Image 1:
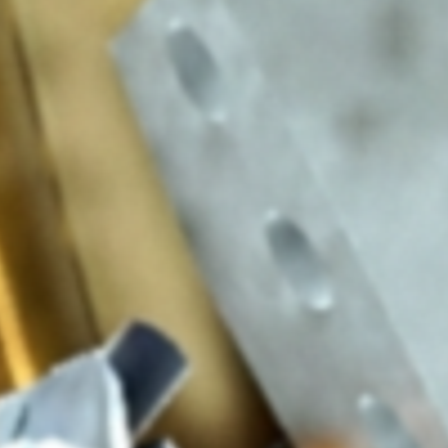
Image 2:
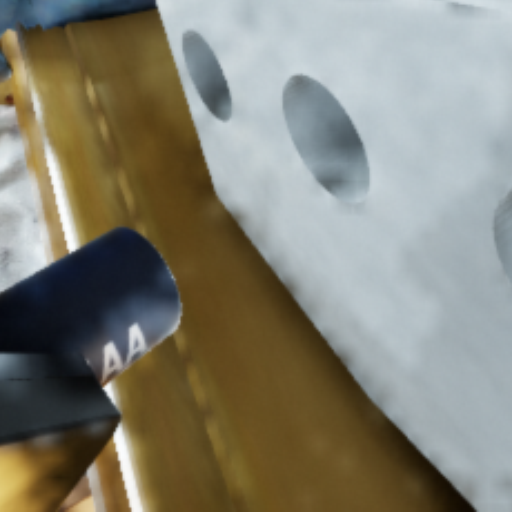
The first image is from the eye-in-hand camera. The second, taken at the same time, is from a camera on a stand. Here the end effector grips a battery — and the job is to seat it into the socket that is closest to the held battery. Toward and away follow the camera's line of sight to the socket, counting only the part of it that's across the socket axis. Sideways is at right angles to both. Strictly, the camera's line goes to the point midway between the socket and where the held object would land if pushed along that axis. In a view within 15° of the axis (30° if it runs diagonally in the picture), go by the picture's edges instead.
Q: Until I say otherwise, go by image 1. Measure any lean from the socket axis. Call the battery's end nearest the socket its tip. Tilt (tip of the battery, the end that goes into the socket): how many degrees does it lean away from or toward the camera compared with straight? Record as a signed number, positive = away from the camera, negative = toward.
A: 7.2°
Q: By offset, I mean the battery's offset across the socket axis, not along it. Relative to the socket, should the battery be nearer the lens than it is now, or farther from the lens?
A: Nearer
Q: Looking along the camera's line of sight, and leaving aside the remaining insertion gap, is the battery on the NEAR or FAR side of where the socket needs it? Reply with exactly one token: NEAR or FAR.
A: FAR
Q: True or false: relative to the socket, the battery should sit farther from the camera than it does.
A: False
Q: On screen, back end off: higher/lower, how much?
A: Lower, 19.8°
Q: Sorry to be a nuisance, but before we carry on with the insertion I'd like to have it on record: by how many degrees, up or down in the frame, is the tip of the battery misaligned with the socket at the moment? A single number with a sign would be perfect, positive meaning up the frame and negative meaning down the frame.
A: +19.8°
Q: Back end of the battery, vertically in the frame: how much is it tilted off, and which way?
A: 19.8°, down
